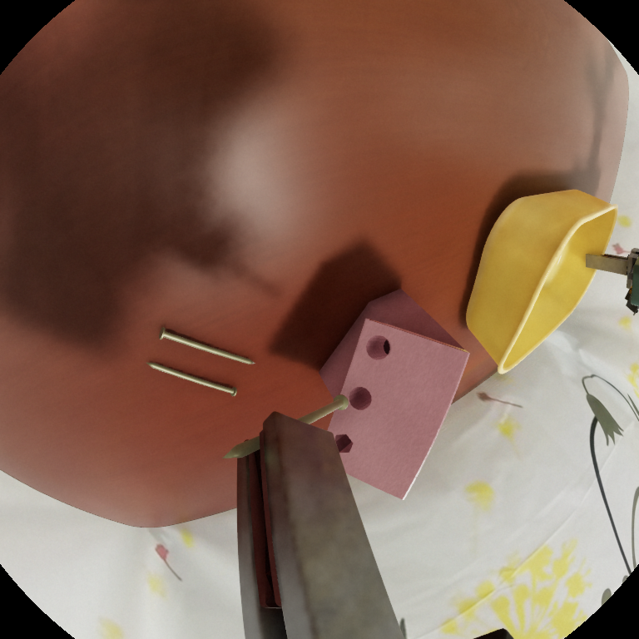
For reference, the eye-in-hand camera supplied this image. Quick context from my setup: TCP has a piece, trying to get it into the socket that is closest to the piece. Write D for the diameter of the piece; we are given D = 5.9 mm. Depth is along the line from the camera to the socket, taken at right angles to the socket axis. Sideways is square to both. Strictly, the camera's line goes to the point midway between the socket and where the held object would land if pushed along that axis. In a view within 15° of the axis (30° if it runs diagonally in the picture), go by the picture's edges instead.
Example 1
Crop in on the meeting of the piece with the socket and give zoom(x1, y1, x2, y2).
zoom(290, 340, 390, 440)
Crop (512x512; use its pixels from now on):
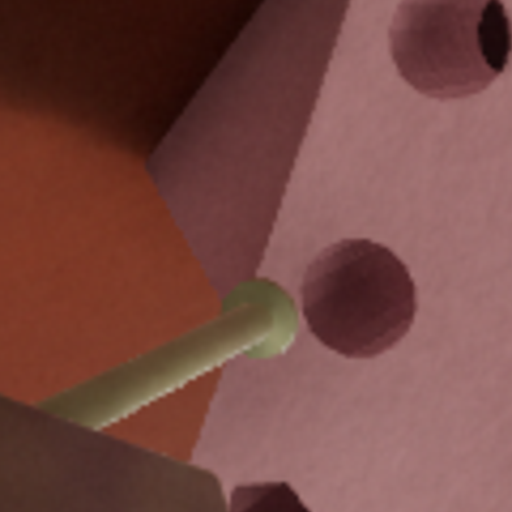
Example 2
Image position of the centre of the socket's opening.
(357, 298)
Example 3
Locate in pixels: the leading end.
(261, 317)
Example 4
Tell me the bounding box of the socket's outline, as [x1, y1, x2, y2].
[300, 238, 416, 357]
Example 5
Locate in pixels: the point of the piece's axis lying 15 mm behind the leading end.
(169, 365)
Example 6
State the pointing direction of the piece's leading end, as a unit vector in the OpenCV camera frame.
[0.46, 0.06, 0.88]
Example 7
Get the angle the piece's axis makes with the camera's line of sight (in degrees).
26
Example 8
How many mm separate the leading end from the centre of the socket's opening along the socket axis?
14 mm
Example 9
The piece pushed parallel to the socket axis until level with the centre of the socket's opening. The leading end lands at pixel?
(325, 285)
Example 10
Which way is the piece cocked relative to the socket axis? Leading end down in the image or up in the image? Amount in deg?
1° up
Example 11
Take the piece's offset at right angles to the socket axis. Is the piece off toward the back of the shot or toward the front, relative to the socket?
Toward the back
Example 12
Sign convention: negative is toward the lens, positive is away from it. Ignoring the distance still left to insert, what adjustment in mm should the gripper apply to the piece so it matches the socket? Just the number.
-2
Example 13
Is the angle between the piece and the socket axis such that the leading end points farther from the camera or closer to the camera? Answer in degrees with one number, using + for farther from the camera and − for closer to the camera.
-1
